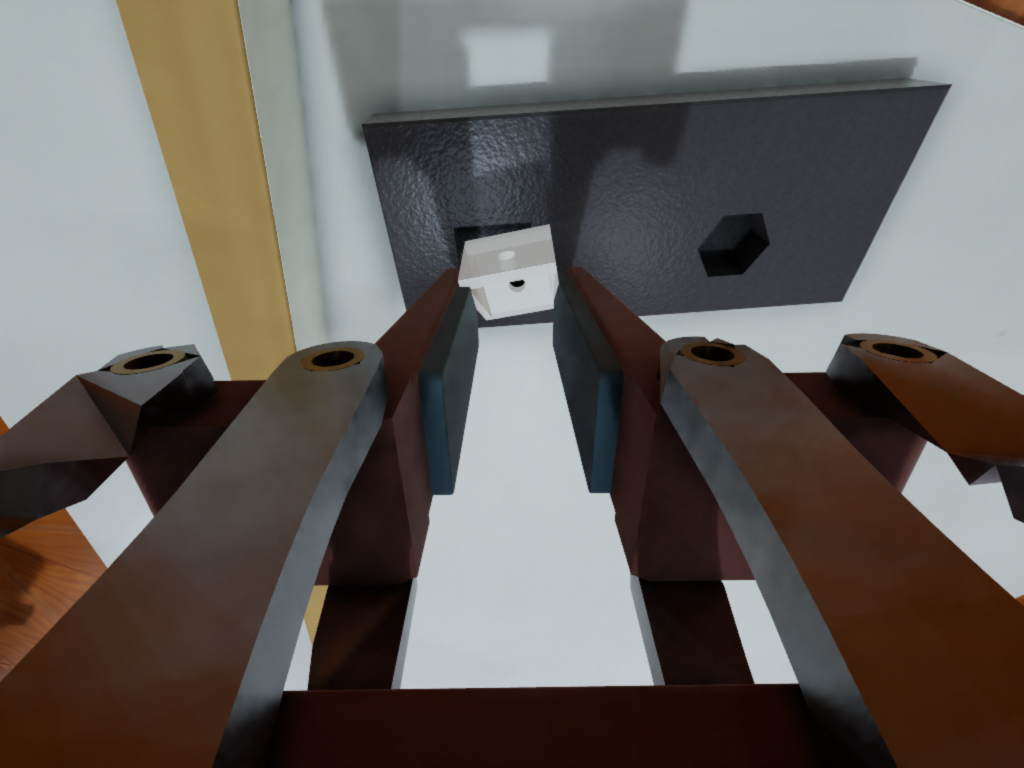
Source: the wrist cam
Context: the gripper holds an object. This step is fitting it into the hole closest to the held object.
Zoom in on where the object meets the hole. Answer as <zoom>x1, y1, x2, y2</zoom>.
<zoom>380, 140, 580, 340</zoom>
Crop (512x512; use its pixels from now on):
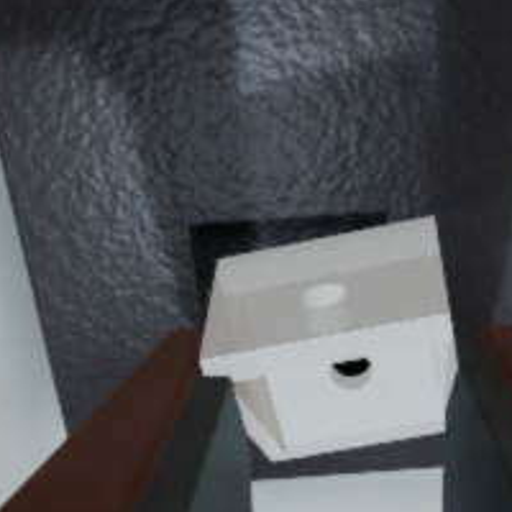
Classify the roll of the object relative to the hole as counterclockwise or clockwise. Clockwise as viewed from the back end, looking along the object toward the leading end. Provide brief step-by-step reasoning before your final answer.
Across its leading end, its midline runs from (247, 360) to (450, 321)
Matched to the hole, that would run from (244, 345) to (451, 336)
So it's rolled about 9° counterclockwise
Final answer: counterclockwise
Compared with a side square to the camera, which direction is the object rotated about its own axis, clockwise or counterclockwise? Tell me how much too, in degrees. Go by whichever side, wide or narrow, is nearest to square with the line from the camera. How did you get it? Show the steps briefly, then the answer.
Across its leading end, its midline runs from (247, 360) to (450, 321)
Square to the camera, that would run from (243, 342) to (450, 339)
So it's rolled about 11° counterclockwise
Final answer: counterclockwise, 11 degrees
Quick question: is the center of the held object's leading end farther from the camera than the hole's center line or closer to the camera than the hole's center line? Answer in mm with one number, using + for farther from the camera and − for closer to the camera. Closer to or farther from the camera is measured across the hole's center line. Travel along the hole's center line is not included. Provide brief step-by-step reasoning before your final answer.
Leading end at (347, 341), hole at (295, 315)
Gap along the axis ≈ 16.6 mm
Pushed straight in, it lands at (338, 275)
Its miss has a component of 36.2 px closer to the camera
Scale that way ≈ 8.37 px/mm
Offset = 36.2 / 8.37 = 4.3 mm
Final answer: -4.3
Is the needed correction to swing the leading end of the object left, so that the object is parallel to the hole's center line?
yes
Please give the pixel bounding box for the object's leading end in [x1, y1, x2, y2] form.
[217, 215, 464, 448]
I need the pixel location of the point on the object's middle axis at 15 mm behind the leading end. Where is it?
(348, 420)
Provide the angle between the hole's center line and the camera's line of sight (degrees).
25 degrees
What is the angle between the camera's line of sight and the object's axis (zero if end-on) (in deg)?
28 degrees
